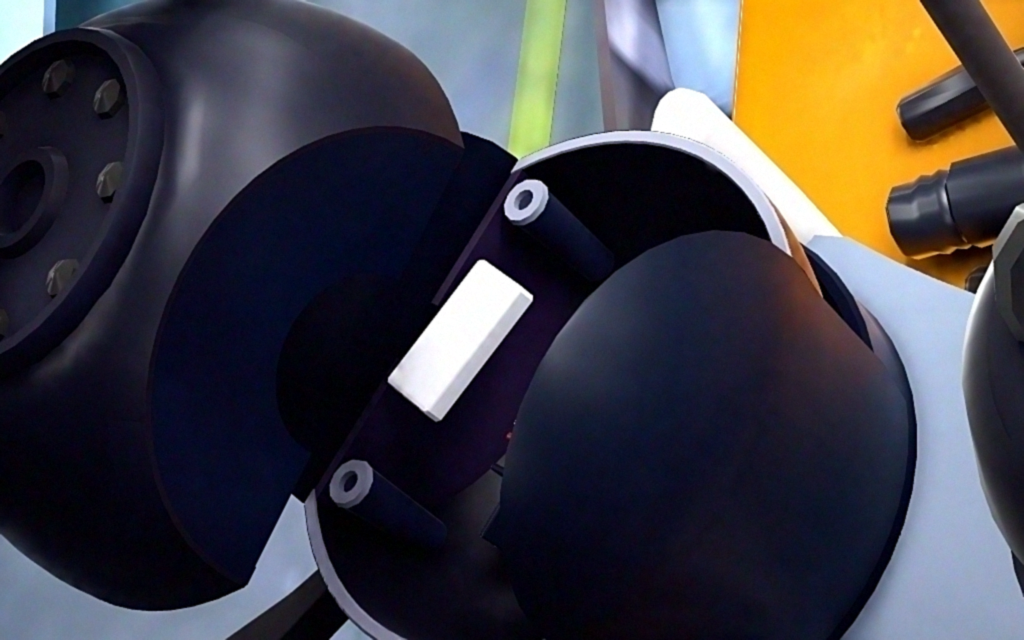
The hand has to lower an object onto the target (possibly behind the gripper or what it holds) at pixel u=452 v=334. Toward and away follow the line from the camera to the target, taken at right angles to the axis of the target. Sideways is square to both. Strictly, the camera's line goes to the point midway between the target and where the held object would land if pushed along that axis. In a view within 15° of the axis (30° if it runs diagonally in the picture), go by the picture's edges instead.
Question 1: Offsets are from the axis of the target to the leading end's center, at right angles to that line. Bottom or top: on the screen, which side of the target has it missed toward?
bottom
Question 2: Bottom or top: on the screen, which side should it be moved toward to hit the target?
top
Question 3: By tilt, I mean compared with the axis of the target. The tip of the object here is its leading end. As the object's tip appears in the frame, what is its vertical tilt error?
Tip tilted up
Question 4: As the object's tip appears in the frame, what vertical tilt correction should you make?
Tip tilted down
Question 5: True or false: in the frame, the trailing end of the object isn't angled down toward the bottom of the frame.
False
